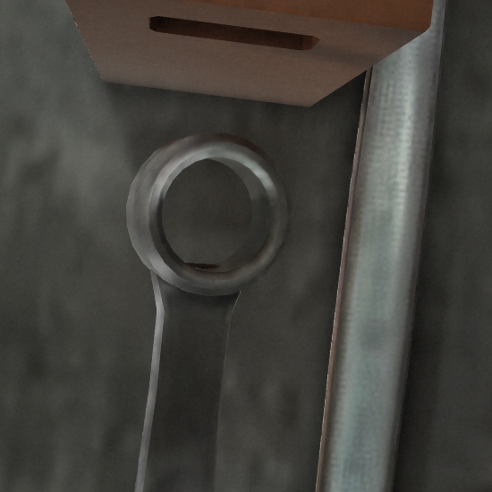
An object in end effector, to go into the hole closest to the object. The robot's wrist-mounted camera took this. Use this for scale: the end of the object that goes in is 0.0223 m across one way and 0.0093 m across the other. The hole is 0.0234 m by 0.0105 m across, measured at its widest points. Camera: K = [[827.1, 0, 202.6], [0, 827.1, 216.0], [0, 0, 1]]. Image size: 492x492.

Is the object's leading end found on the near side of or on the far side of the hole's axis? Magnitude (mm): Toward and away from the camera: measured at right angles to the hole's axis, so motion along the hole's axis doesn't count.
Near side, 0.1 mm
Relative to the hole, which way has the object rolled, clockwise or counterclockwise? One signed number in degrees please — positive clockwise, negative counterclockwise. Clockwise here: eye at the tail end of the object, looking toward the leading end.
14.6
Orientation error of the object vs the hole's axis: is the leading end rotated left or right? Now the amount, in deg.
Left, 0.7 degrees
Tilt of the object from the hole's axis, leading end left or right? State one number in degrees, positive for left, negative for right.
0.7
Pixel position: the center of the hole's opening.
[232, 34]
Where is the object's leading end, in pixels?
[217, 133]
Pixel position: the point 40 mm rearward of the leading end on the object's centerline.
[187, 418]
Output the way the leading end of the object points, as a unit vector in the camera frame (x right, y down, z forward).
[0.10, -0.99, -0.02]
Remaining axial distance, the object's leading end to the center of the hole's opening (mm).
14.1 mm
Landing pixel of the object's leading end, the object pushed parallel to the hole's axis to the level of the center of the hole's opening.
[229, 33]
